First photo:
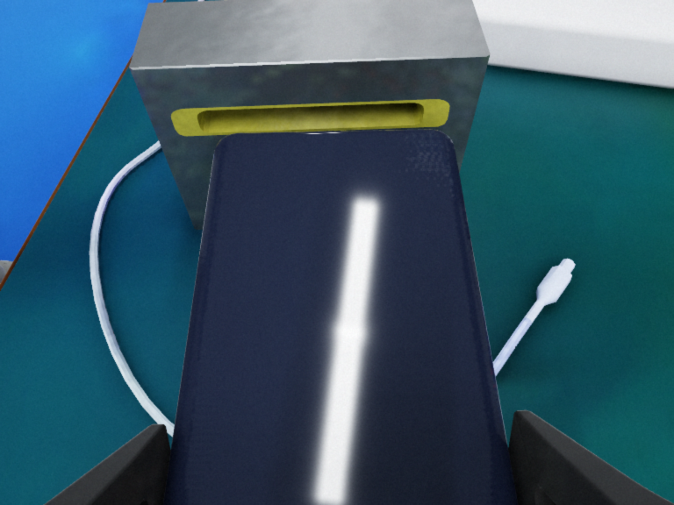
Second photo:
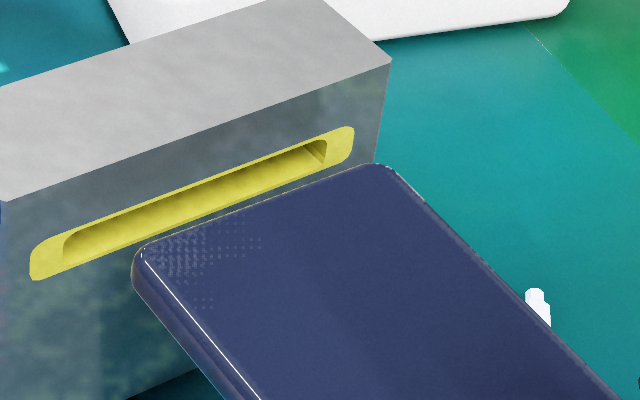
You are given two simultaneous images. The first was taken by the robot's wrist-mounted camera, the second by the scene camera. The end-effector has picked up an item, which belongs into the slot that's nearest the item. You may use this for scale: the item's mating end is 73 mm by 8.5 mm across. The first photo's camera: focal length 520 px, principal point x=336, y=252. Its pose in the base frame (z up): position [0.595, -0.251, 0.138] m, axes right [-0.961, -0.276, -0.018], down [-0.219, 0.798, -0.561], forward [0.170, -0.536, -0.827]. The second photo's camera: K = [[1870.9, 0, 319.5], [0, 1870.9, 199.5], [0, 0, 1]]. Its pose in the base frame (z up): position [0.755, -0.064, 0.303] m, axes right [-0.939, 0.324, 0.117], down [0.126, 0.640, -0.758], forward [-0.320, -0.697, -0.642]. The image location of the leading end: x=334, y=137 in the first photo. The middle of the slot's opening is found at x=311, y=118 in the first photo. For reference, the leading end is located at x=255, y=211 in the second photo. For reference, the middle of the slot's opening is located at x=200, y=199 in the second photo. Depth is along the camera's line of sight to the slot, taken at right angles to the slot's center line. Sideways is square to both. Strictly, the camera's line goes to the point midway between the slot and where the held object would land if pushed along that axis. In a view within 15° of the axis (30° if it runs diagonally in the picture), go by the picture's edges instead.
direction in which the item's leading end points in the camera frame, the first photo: [-0.01, -0.85, 0.52]
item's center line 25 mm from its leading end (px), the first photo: x=335, y=201
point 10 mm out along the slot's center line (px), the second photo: x=224, y=224
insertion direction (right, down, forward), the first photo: [-0.04, -0.83, 0.56]
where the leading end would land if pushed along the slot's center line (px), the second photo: x=226, y=182
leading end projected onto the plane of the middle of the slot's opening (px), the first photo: x=332, y=112
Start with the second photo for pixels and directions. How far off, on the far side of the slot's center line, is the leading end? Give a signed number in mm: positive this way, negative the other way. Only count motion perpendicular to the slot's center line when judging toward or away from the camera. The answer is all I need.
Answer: +2.7
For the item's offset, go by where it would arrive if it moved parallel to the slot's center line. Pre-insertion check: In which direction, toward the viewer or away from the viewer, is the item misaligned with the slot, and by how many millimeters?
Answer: Away from the viewer, 2.7 mm
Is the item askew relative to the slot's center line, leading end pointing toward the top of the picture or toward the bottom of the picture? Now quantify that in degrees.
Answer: up, 3°
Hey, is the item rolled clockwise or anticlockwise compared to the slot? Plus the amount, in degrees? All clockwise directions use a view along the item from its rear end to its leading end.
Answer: 0°
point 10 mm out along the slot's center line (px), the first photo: x=311, y=139
